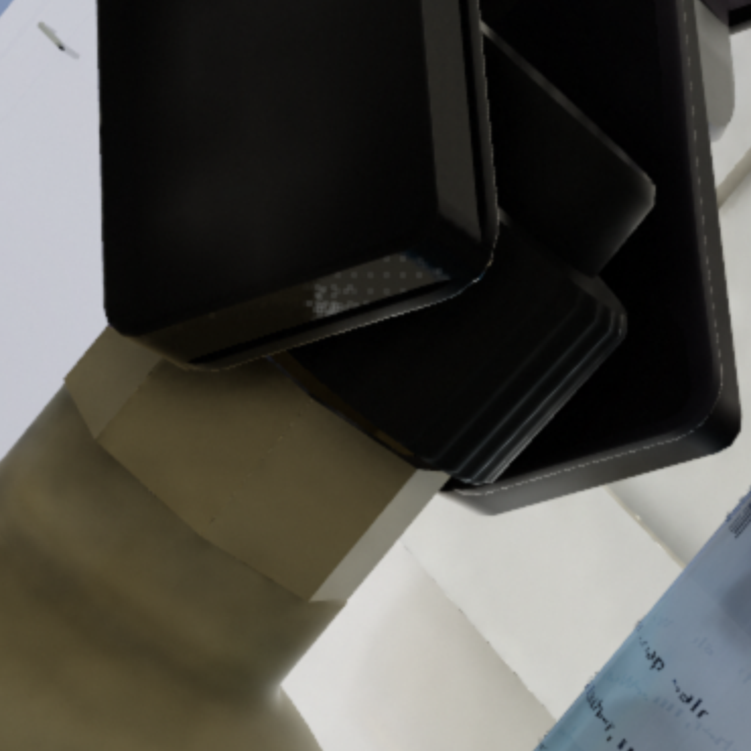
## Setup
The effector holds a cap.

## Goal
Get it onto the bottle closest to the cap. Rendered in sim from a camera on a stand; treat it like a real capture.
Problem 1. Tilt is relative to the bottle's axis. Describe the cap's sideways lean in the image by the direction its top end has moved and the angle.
Right, 3°

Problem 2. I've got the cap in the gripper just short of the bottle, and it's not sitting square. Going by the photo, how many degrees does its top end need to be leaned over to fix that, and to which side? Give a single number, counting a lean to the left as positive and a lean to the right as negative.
3°
